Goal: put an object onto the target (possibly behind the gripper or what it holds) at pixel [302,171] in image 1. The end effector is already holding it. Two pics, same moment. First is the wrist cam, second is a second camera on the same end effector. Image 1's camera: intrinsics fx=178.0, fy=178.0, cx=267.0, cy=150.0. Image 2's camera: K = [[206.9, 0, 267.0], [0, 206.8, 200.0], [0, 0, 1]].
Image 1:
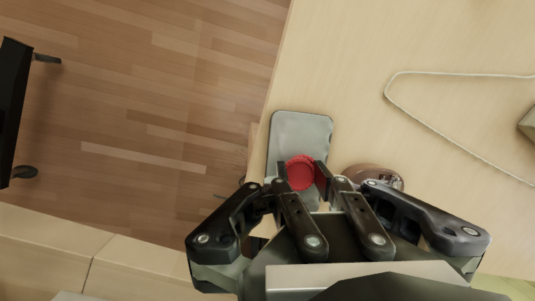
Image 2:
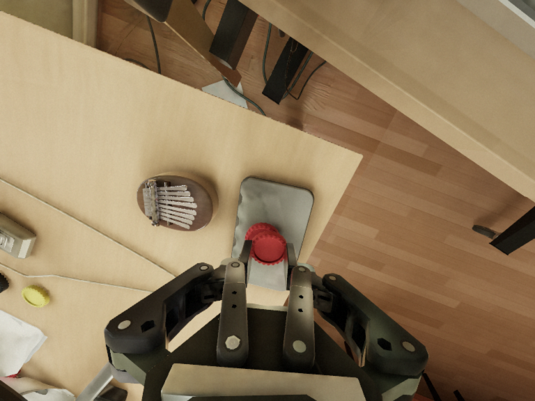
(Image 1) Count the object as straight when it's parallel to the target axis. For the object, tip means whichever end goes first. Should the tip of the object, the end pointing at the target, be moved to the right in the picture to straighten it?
No

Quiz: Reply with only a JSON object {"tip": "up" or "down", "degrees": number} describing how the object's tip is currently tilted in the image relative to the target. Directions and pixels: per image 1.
{"tip": "down", "degrees": 5}

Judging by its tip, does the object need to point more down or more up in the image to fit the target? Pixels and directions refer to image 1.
up

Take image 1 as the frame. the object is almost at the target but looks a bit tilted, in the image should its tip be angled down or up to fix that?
its tip should be angled up.

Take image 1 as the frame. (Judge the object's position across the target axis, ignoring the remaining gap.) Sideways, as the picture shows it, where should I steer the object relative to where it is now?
Further right

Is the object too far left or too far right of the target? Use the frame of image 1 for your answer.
left

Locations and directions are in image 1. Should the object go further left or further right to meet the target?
right
